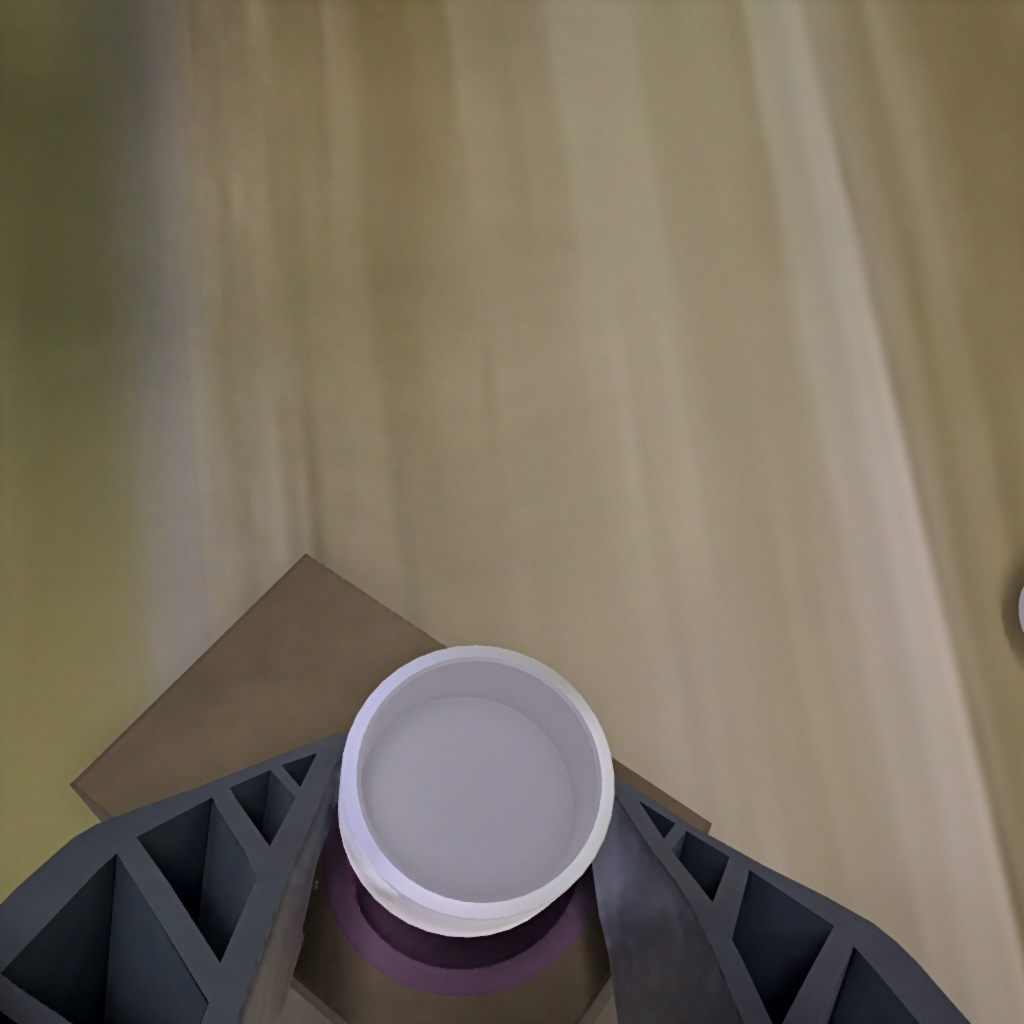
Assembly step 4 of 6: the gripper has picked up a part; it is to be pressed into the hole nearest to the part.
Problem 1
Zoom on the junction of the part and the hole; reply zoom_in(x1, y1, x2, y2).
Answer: zoom_in(220, 494, 750, 1024)
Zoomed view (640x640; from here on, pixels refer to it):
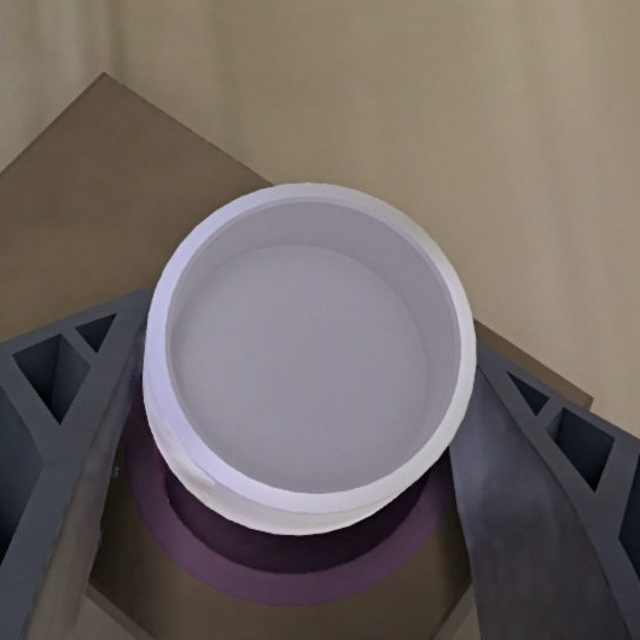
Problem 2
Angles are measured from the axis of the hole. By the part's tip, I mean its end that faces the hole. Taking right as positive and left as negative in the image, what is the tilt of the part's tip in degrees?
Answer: -9°
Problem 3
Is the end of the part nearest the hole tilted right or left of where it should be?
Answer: left
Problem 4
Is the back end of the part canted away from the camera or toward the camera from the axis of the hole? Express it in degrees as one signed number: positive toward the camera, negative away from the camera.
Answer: +10
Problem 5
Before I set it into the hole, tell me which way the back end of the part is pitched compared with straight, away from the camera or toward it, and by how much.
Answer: Toward the camera by 10°
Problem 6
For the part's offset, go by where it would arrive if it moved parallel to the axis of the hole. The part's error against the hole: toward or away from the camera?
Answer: Toward
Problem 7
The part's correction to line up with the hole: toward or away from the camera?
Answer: Away
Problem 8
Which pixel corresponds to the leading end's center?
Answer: [294, 377]
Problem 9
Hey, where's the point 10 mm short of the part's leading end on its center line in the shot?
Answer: [308, 350]
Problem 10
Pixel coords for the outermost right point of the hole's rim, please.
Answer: [434, 401]
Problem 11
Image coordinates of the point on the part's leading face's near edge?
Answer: [314, 535]
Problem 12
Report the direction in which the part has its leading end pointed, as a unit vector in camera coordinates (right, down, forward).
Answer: [-0.16, 0.46, 0.88]
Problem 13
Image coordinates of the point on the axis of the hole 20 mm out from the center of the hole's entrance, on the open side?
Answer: [283, 350]
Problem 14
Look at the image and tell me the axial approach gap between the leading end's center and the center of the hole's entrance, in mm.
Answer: 20.6
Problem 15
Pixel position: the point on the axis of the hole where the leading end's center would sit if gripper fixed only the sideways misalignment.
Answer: [282, 347]
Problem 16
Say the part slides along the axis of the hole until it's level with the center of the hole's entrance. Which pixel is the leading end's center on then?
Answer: [305, 452]
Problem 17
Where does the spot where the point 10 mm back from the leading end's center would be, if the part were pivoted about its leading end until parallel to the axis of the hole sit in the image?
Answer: [288, 332]
